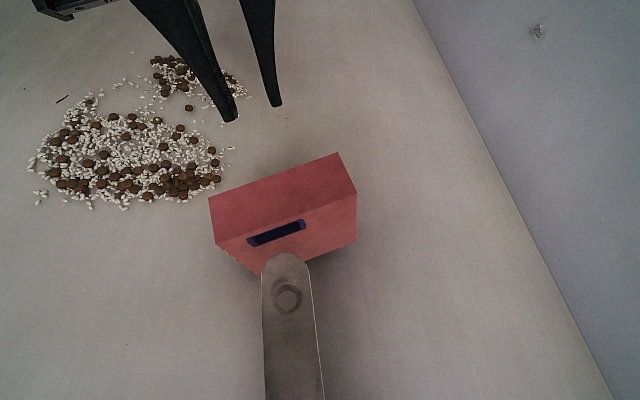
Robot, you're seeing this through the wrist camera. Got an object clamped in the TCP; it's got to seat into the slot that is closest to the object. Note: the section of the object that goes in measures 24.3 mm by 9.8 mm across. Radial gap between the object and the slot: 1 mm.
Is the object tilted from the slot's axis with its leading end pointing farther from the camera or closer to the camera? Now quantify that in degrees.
Farther, 1°
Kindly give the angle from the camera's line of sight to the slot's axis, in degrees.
65°
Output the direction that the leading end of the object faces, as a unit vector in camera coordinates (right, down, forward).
[-0.14, -0.84, 0.52]
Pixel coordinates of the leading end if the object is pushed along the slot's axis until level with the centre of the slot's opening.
(277, 233)
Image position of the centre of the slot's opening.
(277, 233)
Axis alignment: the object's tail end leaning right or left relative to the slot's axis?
Left
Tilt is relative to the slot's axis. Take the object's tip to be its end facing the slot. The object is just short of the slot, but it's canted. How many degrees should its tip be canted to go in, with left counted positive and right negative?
+11°
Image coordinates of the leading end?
(283, 254)
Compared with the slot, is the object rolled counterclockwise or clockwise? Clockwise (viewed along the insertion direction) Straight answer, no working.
Clockwise
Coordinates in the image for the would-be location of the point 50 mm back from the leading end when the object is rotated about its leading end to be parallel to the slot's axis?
(313, 356)
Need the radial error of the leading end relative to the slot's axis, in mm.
0.1 mm
